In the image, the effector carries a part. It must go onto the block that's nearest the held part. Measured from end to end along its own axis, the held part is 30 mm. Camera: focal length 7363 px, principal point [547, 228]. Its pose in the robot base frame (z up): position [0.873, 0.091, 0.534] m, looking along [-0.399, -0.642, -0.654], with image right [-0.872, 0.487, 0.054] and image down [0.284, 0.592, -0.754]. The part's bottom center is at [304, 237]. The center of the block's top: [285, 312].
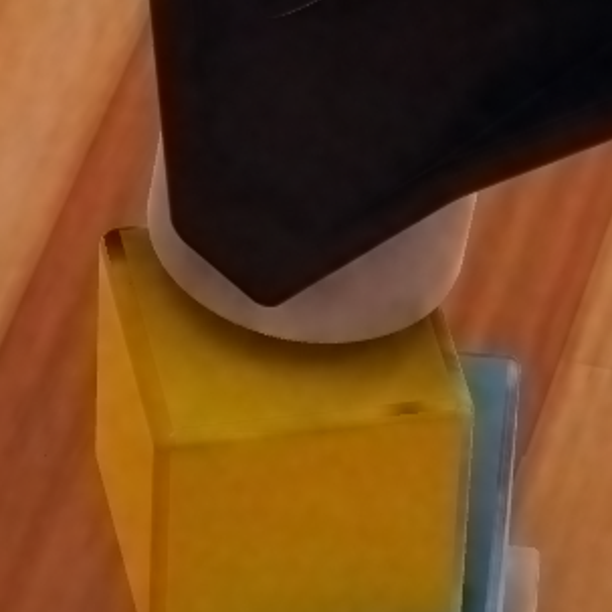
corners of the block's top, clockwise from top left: [97, 223], [408, 190], [477, 404], [157, 440]
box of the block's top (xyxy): [97, 190, 477, 440]
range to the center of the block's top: 67.0 cm
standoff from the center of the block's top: 4 mm
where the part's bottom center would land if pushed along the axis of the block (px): [302, 272]

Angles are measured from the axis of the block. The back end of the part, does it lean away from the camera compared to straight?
No

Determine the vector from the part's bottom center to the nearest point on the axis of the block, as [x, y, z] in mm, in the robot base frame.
[4.0, 4.3, 0.0]

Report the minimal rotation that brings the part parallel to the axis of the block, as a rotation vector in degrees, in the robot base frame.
[4, 5, 0]

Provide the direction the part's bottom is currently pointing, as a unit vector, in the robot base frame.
[0.08, -0.08, -0.99]

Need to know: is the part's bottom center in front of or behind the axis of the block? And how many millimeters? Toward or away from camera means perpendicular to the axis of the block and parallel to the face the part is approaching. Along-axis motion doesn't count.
behind, 6 mm

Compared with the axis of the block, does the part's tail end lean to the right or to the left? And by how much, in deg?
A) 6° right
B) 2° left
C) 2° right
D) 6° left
A

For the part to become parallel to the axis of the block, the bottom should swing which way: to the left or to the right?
right

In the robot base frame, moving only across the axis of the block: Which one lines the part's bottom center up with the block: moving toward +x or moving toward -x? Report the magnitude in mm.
+x, 4 mm

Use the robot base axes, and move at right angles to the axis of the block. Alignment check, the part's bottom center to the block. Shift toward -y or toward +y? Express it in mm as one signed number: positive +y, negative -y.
+4

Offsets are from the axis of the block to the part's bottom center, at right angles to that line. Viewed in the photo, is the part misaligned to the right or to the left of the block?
Right

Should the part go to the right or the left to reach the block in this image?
The left
